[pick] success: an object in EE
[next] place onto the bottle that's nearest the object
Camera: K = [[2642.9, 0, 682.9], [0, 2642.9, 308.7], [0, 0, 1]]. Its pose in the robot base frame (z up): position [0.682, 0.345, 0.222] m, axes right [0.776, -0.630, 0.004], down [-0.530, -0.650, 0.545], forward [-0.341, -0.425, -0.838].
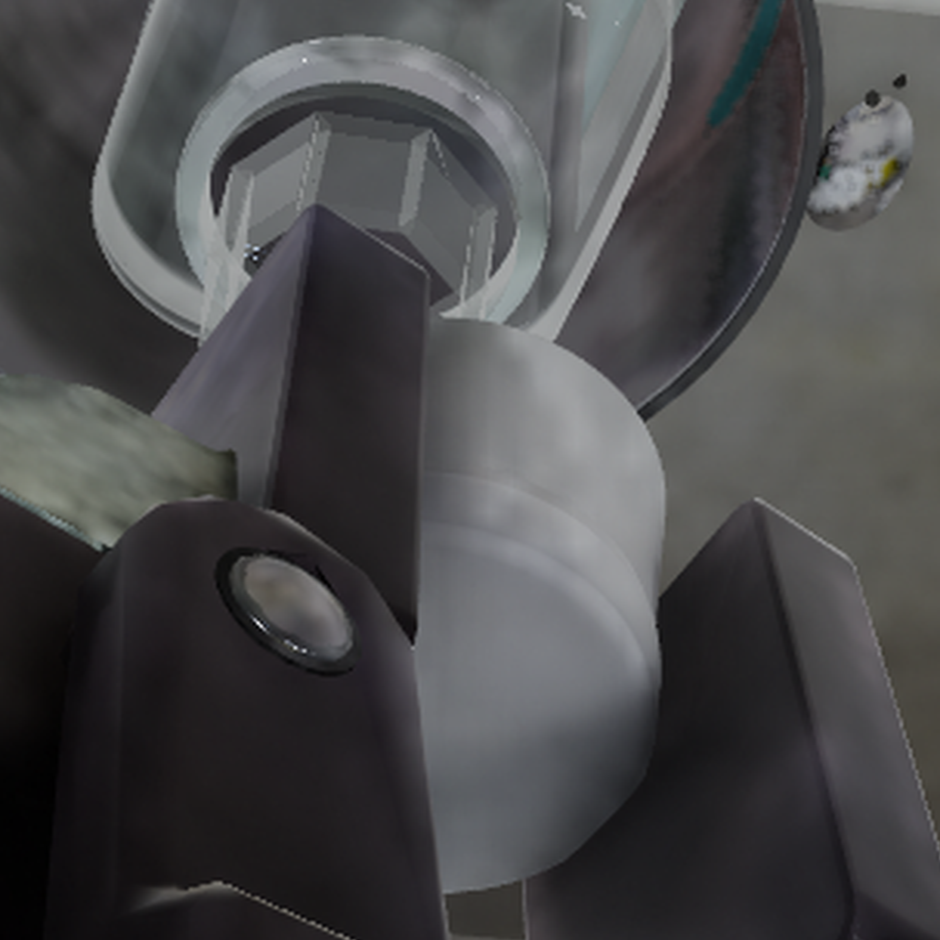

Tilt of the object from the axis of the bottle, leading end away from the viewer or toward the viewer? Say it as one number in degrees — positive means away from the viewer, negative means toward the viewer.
0

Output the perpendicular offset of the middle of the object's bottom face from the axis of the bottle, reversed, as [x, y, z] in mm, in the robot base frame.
[-8.0, 3.3, 0.0]

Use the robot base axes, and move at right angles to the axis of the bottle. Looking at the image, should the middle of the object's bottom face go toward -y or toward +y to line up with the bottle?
+y

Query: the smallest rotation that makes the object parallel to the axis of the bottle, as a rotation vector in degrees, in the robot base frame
[1, 1, 0]

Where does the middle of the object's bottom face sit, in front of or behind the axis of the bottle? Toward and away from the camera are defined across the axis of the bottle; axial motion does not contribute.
In front

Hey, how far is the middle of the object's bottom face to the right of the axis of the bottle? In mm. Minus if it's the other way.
8

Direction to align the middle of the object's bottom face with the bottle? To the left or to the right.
Left

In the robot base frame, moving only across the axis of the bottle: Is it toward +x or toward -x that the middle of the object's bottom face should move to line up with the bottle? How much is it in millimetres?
-x, 8 mm

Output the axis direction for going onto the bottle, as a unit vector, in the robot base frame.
[0.00, 0.00, -1.00]

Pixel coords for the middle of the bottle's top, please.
(341, 324)

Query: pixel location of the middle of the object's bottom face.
(452, 493)

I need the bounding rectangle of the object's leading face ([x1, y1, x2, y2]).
[238, 314, 665, 657]

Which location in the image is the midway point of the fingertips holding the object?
(474, 505)

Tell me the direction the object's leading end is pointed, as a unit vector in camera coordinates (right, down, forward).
[0.02, -0.54, 0.84]

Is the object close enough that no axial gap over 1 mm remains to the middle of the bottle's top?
No

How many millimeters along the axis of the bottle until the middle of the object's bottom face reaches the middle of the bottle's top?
20 mm

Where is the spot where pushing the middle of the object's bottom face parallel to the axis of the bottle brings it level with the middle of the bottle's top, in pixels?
(475, 290)

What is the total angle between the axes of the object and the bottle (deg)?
1°
